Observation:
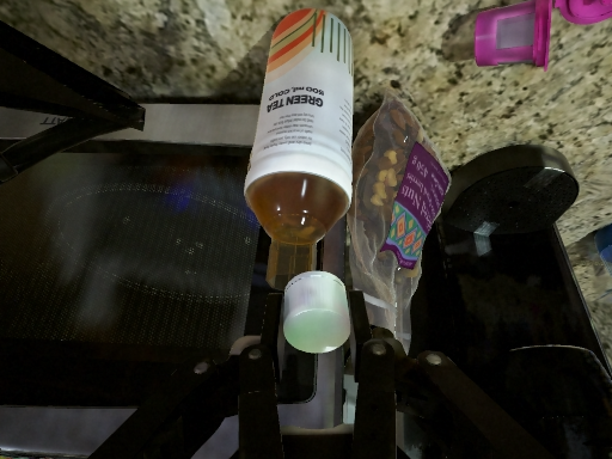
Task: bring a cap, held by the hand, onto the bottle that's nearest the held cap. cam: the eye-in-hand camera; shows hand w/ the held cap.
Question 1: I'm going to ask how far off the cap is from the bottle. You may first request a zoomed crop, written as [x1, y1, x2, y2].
[240, 220, 430, 410]
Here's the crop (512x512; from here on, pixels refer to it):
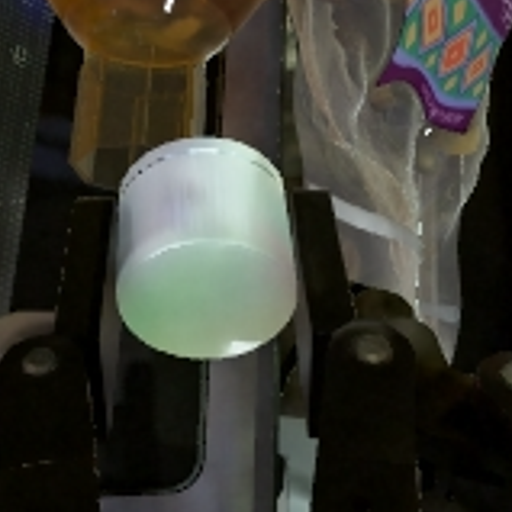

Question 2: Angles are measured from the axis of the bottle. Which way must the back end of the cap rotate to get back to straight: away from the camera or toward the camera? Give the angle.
Away from the camera, 22°

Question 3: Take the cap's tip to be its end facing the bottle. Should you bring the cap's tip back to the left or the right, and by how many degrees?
The right, 2°

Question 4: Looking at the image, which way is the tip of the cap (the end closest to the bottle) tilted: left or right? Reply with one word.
left

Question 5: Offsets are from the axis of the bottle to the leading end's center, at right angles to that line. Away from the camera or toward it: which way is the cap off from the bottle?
toward

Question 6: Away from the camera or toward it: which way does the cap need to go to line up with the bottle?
away
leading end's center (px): [201, 198]
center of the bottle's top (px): [135, 170]
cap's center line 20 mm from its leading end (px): [202, 285]
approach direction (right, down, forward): [0.06, -0.85, 0.52]
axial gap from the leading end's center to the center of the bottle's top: 9 mm
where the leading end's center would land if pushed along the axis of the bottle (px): [203, 153]
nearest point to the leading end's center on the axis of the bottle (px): [131, 213]
